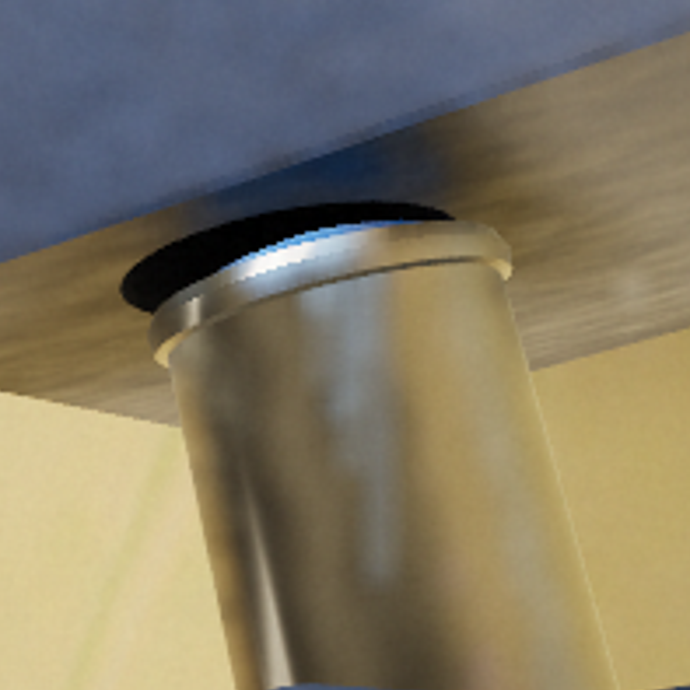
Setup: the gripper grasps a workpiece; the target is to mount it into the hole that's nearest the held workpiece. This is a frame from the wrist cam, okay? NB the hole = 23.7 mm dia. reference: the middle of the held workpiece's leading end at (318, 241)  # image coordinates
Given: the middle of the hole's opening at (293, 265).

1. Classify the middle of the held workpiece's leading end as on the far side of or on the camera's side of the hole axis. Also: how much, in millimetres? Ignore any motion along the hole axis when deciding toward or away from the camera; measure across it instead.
9.5 mm to the camera's side
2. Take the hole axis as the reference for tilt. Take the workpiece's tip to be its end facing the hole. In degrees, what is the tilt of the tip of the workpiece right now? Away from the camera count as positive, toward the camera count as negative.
-4.1°
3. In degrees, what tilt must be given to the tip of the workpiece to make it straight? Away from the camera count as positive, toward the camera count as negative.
+4.1°
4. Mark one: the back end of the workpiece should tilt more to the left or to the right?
left
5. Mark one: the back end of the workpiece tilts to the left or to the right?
right
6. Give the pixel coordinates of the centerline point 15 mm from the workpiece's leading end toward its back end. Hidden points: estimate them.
(375, 478)
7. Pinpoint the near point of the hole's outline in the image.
(281, 209)
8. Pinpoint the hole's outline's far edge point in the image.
(302, 310)
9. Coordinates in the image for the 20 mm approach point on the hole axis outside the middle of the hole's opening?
(344, 560)
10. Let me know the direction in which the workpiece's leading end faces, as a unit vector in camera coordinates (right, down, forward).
[-0.25, -0.92, 0.31]
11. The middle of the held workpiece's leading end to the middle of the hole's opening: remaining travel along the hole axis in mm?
1.7 mm
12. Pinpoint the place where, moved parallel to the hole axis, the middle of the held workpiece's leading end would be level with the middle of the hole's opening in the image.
(313, 216)
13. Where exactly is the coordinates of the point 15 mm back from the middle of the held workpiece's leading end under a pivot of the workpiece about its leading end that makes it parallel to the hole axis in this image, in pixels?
(361, 480)
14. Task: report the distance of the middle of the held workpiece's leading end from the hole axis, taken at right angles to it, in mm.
9.7
